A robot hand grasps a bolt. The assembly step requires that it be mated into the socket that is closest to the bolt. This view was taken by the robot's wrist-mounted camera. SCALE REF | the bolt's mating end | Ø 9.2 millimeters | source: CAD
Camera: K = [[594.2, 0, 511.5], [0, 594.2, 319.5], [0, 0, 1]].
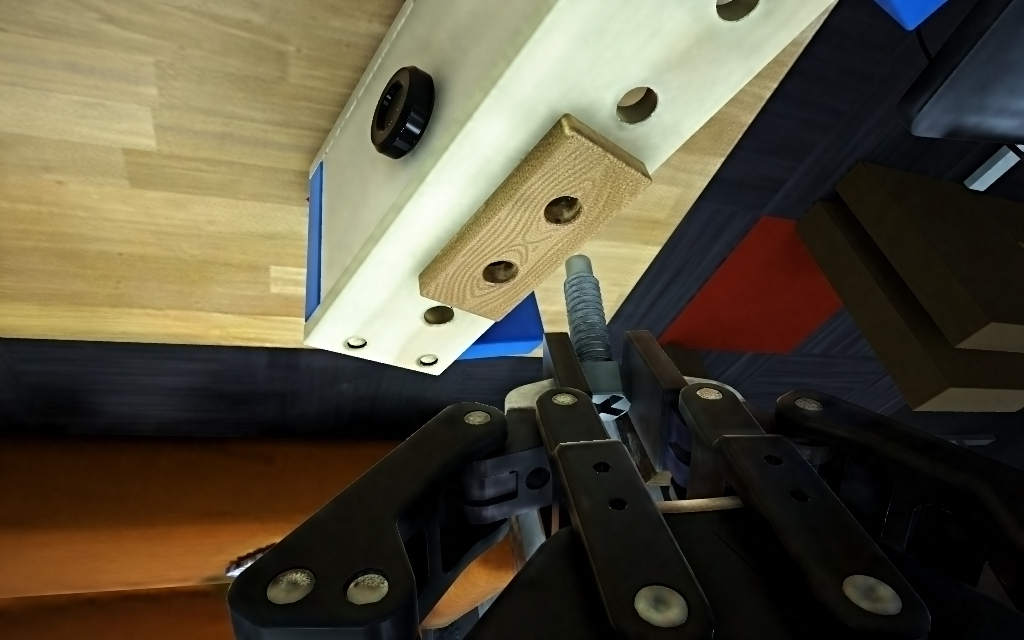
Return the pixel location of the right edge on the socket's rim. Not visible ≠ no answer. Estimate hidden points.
x=580, y=204
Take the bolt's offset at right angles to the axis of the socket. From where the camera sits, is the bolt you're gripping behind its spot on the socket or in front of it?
In front
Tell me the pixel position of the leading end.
x=577, y=262
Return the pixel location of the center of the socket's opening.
x=562, y=211
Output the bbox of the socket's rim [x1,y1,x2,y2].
[544, 196, 581, 225]
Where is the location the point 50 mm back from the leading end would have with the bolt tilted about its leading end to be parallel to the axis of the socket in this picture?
x=621, y=396
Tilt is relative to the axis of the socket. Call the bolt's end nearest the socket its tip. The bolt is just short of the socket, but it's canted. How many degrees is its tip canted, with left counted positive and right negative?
-6.9°
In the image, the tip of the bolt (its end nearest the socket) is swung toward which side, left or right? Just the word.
right
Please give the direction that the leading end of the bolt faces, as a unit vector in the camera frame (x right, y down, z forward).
[-0.06, -0.82, 0.57]
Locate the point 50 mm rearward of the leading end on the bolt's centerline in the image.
x=599, y=401
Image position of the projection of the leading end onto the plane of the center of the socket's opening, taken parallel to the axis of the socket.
x=560, y=207
